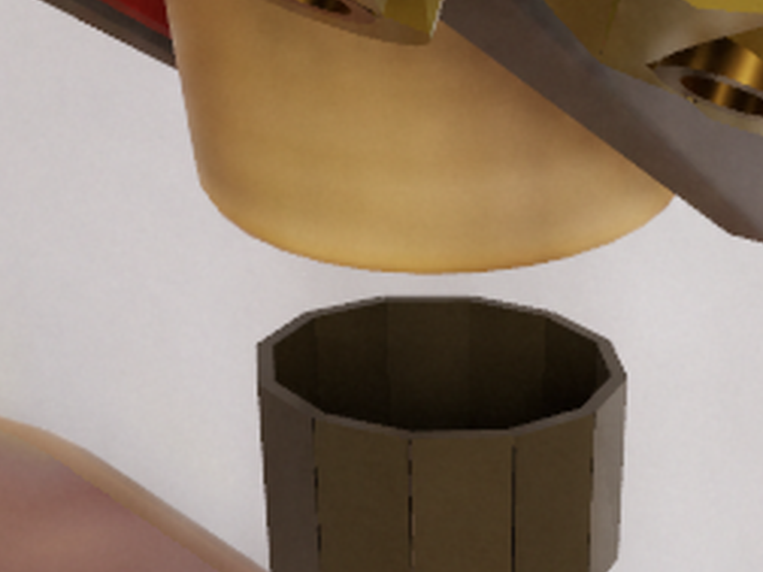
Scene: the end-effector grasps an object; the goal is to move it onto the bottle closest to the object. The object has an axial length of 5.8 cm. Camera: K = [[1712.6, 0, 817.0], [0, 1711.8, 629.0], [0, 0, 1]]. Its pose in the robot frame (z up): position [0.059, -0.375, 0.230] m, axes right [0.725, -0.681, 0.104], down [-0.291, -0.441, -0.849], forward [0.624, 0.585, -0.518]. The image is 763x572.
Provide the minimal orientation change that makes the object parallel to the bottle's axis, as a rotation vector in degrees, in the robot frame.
[-4, 7, 0]
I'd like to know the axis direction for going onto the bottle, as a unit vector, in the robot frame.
[0.00, 0.00, -1.00]
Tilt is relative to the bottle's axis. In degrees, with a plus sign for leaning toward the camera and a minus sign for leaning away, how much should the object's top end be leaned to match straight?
-7.3°
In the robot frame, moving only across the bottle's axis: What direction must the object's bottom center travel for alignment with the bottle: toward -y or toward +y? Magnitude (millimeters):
+y, 5.8 mm
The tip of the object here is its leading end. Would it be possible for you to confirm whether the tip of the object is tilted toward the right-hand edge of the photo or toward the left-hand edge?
It is tilted toward the right-hand edge.
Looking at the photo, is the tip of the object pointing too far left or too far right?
It's pointing too far right.
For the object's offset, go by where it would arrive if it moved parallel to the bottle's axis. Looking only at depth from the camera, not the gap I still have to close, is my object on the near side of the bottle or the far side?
It's on the near side.
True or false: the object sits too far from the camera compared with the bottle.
False
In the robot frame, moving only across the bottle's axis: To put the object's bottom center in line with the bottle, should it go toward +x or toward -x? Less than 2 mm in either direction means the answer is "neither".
+x
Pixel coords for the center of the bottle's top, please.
[442, 360]
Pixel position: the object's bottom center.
[450, 168]
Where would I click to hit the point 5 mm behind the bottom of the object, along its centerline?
[444, 107]
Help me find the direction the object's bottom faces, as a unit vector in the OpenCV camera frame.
[-0.06, 0.77, 0.63]
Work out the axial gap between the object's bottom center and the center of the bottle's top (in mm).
18.8 mm
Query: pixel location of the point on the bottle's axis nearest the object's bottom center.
[440, 144]
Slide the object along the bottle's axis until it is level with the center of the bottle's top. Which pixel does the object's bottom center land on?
[451, 391]
